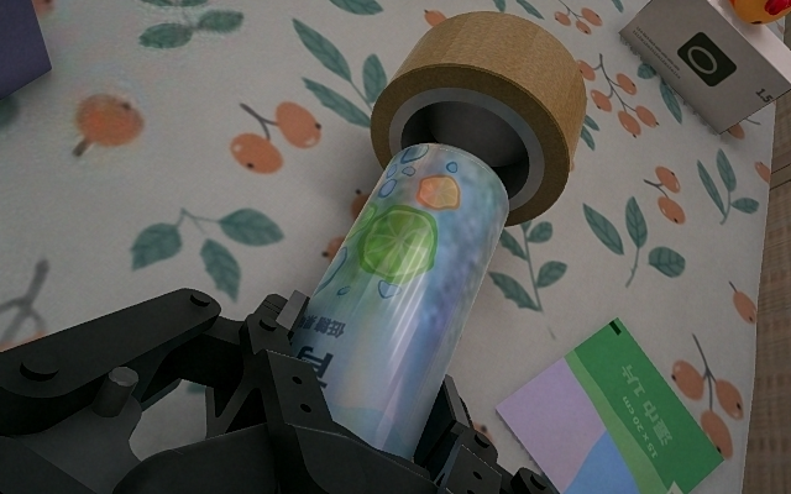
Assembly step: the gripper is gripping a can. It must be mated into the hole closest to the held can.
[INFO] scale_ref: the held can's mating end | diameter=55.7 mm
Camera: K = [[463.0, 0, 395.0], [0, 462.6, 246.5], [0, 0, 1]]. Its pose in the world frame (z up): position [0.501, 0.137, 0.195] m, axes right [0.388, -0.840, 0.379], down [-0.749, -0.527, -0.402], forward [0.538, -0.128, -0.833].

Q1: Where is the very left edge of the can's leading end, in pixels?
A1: (398, 159)

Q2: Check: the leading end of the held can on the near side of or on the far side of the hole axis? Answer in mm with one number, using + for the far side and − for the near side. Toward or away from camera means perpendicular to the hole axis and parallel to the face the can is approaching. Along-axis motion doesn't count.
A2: 9

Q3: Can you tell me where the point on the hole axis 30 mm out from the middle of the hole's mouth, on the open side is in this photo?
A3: (438, 208)

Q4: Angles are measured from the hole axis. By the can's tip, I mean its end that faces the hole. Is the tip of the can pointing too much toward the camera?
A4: Yes

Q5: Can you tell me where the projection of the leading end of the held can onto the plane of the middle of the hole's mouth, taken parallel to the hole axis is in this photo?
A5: (456, 172)

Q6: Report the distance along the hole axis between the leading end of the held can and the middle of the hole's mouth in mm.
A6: 8 mm

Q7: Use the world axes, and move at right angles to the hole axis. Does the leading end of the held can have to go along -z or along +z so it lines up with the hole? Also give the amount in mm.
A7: +z, 9 mm

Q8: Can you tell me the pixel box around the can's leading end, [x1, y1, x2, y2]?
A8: [398, 140, 507, 221]

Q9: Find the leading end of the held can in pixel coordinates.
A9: (450, 184)

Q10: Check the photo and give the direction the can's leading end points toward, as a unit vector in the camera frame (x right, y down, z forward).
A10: [0.41, -0.80, 0.44]

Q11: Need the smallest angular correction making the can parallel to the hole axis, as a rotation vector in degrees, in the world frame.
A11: [0, 6, -1]

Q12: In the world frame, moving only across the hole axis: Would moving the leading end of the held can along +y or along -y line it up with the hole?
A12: +y

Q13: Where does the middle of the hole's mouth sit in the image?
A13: (462, 159)

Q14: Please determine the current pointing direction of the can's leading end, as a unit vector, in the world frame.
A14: [0.99, 0.02, 0.11]

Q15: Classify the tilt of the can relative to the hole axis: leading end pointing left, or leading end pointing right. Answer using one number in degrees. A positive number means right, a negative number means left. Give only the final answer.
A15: 0
